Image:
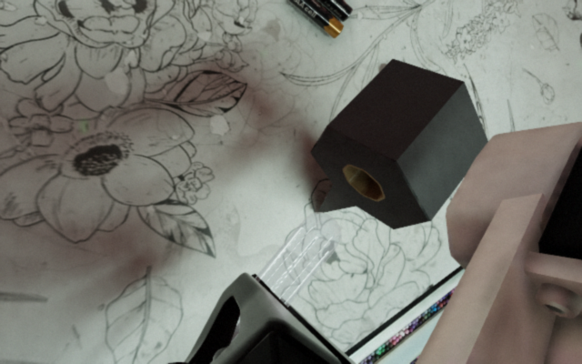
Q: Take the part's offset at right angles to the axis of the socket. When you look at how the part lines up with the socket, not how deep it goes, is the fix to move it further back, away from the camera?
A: No
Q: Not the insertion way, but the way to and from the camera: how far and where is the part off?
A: 6 mm too far from the camera
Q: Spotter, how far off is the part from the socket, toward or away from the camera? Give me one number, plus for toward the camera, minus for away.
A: -6 mm
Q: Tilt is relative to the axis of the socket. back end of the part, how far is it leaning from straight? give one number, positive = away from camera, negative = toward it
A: +12°
